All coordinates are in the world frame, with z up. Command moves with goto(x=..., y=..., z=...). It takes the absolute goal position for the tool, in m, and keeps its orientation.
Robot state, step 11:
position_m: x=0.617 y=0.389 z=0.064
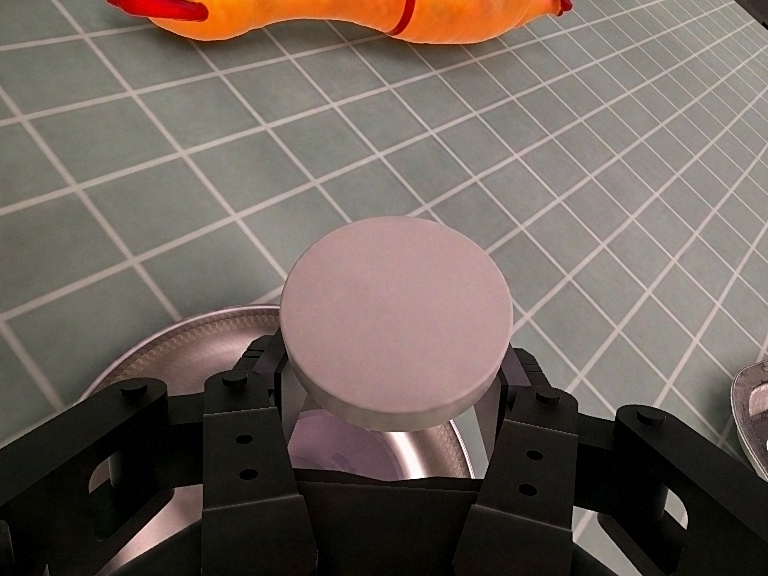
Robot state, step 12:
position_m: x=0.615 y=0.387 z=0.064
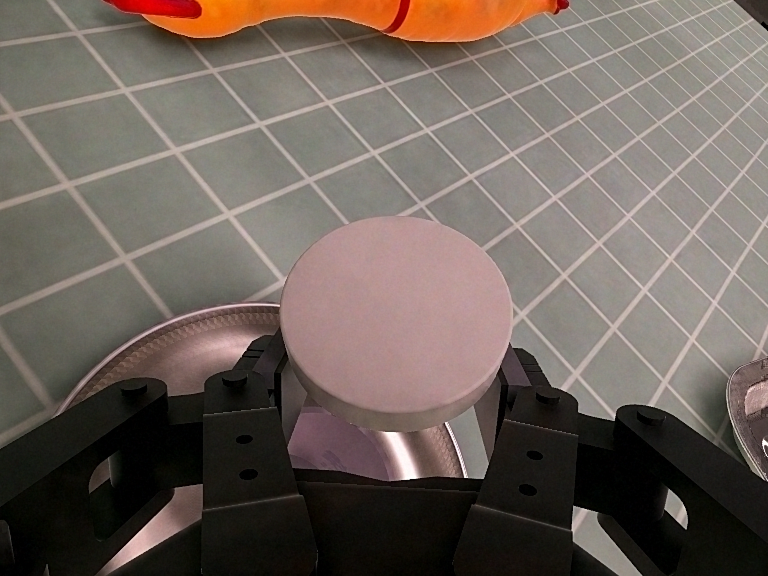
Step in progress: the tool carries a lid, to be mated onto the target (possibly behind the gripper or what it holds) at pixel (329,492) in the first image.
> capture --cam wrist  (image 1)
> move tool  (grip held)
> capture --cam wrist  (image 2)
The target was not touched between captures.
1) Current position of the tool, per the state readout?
x=0.615 y=0.387 z=0.064
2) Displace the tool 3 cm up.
goto(x=0.615, y=0.387, z=0.094)
